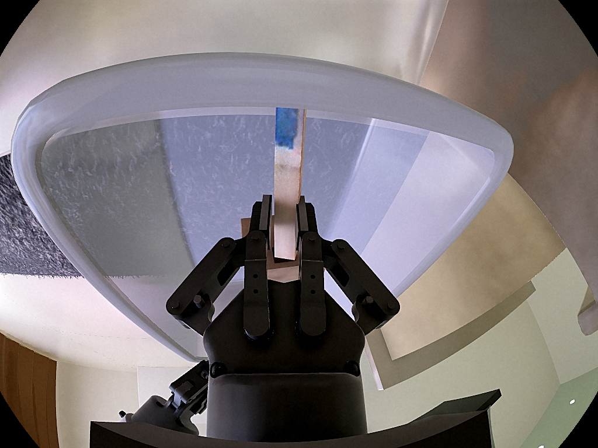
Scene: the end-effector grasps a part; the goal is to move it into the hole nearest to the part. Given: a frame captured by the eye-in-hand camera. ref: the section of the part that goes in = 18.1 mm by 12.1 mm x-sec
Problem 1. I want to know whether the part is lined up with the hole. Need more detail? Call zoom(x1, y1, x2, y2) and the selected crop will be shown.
zoom(230, 180, 330, 280)
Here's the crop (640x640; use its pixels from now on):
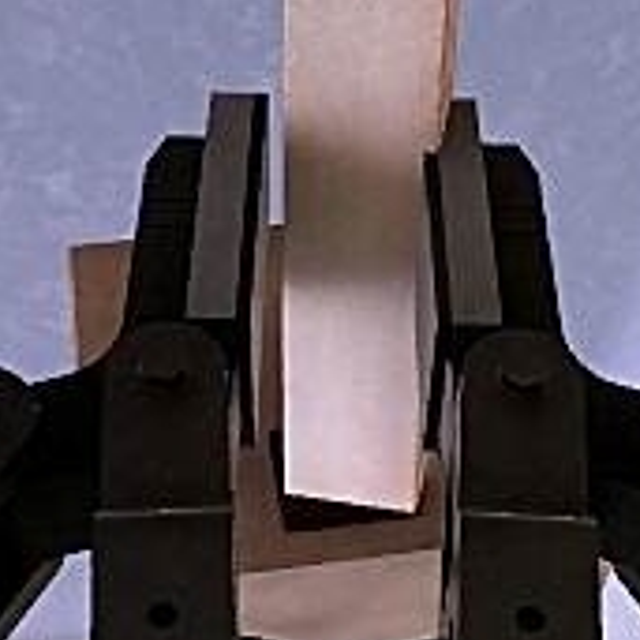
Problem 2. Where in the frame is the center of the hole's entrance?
[358, 470]
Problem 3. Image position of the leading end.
[357, 475]
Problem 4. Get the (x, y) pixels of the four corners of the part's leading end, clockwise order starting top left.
[302, 438], [428, 457], [415, 514], [283, 495]
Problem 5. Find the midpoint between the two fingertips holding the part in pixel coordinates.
[342, 190]
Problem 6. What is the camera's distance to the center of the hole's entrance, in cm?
21.1 cm
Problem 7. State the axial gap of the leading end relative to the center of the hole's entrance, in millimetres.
2.9 mm
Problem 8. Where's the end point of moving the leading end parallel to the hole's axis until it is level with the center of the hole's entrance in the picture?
[356, 487]
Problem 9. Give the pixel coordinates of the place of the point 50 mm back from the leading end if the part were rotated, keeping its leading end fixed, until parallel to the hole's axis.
[374, 225]
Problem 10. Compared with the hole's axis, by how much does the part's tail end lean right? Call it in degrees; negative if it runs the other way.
-1
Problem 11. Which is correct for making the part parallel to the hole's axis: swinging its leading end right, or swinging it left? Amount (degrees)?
Left, 1°
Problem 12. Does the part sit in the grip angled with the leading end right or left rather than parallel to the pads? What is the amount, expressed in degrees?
0°
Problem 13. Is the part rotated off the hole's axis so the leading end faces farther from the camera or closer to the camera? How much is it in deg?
Closer, 15°
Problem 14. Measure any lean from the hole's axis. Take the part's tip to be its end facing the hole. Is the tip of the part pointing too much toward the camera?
Yes
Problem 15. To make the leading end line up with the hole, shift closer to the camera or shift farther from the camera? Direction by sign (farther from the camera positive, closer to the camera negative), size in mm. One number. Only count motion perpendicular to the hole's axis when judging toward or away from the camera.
2.9
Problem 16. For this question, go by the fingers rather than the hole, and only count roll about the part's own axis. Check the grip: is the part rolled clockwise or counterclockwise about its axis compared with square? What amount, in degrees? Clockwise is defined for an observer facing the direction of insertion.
Clockwise, 11°
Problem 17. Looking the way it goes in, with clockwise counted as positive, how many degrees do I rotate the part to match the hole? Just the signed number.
-21
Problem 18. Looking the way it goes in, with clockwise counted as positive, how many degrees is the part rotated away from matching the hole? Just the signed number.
+21
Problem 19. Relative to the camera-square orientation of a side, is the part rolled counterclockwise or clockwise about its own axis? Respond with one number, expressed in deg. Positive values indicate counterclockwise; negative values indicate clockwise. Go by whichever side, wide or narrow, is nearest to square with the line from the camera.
-9
